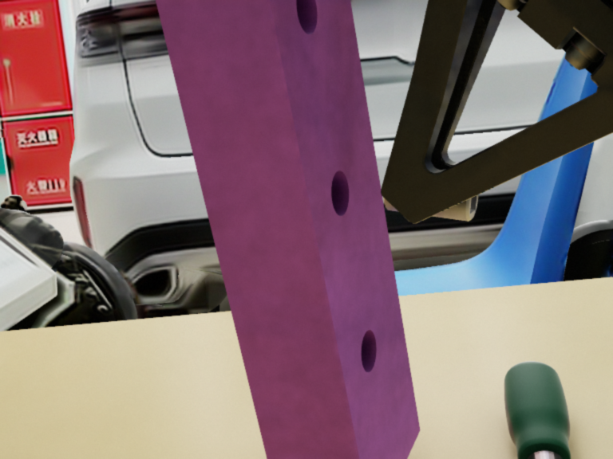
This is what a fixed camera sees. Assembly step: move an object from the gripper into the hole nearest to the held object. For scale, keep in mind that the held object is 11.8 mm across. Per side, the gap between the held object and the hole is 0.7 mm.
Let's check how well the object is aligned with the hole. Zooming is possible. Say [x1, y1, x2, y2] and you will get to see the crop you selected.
[320, 90, 540, 310]
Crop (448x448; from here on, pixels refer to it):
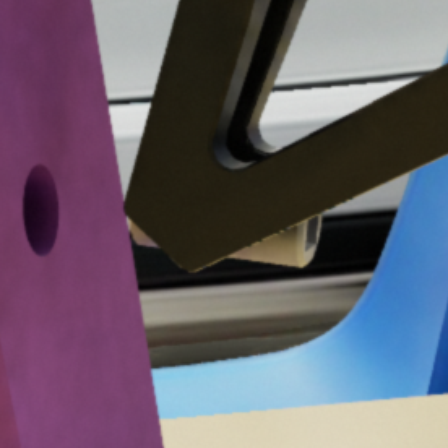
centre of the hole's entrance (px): (41, 210)
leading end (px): (141, 202)
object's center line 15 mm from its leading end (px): (247, 215)
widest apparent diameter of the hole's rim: 92 px
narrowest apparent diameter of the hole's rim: 36 px
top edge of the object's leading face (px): (146, 159)
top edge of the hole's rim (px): (39, 163)
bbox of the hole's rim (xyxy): [23, 164, 58, 256]
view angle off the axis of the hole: 67 degrees
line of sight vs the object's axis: 73 degrees
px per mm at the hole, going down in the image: 7.0
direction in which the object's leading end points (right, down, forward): [-0.91, -0.14, 0.38]
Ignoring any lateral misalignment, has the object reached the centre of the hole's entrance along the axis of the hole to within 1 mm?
no
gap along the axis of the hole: 15.9 mm
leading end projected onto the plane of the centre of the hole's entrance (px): (35, 205)
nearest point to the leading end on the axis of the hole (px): (146, 206)
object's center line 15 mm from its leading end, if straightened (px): (246, 198)
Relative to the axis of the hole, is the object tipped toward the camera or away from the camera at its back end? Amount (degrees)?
2 degrees away
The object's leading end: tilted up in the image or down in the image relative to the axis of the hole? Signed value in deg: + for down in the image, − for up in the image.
-9
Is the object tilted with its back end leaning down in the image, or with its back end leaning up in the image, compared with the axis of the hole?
down
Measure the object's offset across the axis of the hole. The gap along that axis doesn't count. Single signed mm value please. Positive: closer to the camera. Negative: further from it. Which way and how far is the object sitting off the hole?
2.2
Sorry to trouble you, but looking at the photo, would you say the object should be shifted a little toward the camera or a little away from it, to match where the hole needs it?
away
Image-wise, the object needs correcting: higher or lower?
Lower
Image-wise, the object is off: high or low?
High
